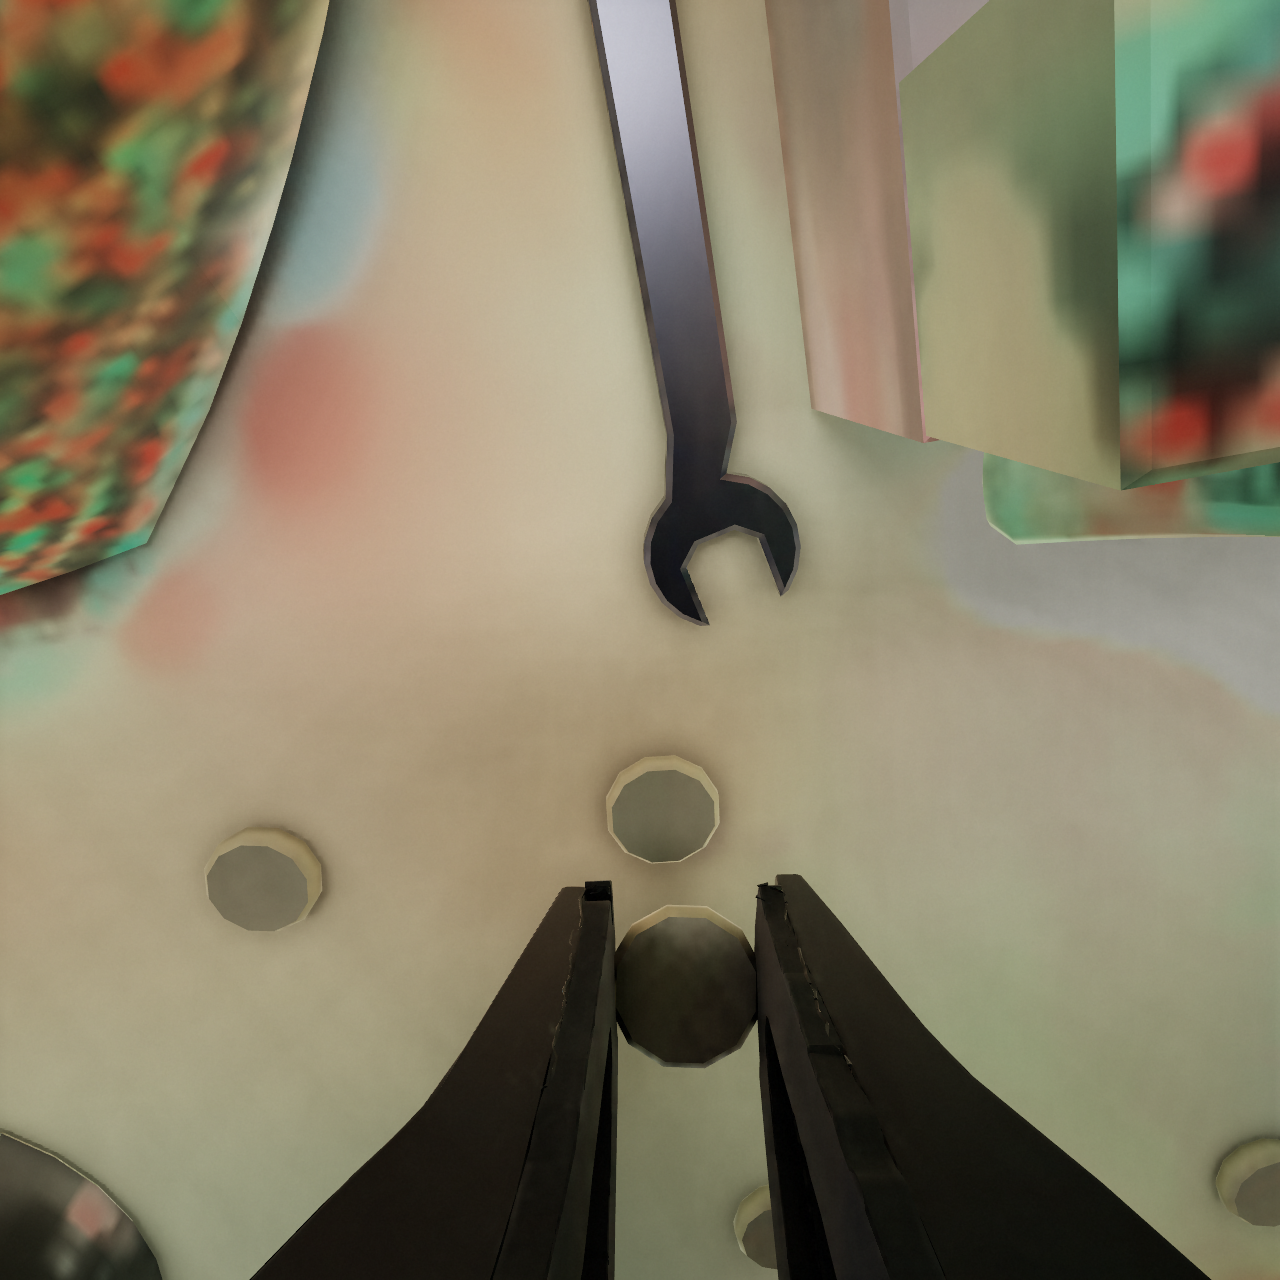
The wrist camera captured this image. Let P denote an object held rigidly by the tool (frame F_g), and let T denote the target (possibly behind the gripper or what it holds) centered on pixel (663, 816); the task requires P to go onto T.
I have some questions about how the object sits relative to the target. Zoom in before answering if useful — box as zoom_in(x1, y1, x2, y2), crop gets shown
zoom_in(460, 730, 880, 1150)
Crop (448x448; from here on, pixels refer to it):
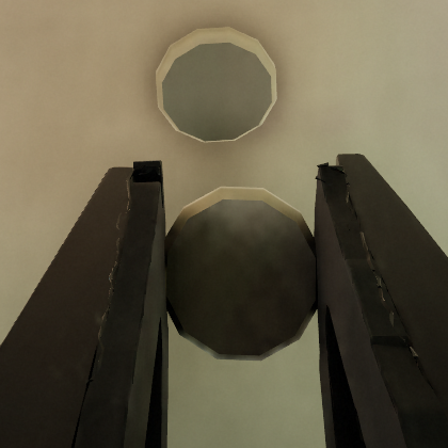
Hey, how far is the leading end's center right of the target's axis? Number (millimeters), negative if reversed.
0.2
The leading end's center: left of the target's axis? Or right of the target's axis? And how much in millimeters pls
Right, 0.2 mm
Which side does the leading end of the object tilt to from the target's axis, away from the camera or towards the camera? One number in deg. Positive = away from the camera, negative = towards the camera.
25.6
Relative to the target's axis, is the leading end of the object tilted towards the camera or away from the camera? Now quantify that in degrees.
Away, 25.6°
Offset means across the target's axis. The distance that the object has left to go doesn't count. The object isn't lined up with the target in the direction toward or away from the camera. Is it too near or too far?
Too far
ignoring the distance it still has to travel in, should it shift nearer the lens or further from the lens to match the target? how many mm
nearer the lens, 2.0 mm
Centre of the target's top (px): (217,92)
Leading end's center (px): (239,265)
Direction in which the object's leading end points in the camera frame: [0.02, 0.13, 0.99]
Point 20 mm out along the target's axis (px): (227,179)
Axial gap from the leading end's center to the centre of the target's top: 32.1 mm
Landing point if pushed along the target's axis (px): (220,105)
